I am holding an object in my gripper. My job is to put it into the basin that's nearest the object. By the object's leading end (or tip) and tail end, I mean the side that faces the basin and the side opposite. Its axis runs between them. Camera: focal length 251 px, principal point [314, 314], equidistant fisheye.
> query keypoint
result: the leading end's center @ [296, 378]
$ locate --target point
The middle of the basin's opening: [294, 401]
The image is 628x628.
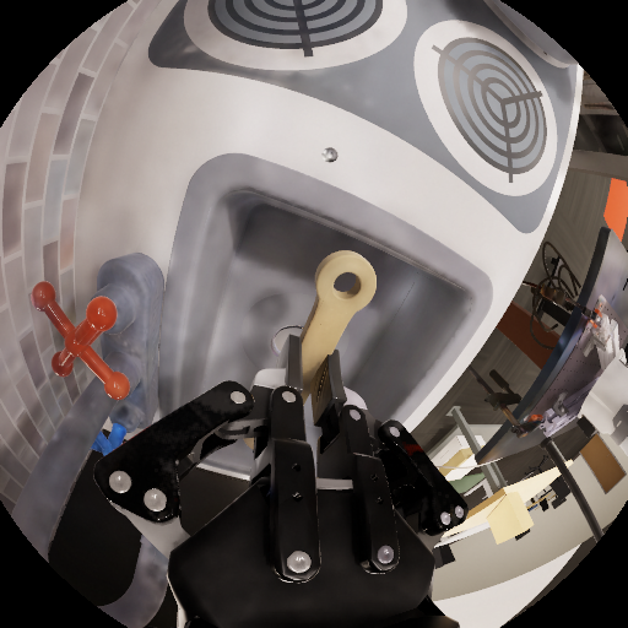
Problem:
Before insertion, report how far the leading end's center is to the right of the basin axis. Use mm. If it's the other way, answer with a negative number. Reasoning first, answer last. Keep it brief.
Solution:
Leading end at [296, 378], basin at [294, 401]
Gap along the axis ≈ 3.8 mm
Pushed straight in, it lands at [296, 374]
Its miss has a component of 2.1 px right
Scale that way ≈ 1.58 px/mm
Offset = 2.1 / 1.58 = 1.3 mm
Answer: 1.3
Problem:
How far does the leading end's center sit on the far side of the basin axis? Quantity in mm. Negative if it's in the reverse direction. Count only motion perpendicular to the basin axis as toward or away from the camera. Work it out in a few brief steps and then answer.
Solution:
Leading end at [296, 378], basin at [294, 401]
Gap along the axis ≈ 3.8 mm
Pushed straight in, it lands at [296, 374]
Its miss has a component of 27.5 px to the near side
Scale that way ≈ 1.11 px/mm
Offset = 27.5 / 1.11 = 24.8 mm
Answer: -24.8
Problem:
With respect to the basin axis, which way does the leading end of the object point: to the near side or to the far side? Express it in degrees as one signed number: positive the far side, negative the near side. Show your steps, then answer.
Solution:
If it were straight, the object would be seen about 42° from end-on
It's seen about 42° from end-on
Its tail end leans 42 - 42 = 0°
Answer: 0
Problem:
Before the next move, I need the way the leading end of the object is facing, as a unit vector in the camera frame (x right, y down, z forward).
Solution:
[-0.05, -0.45, 0.89]
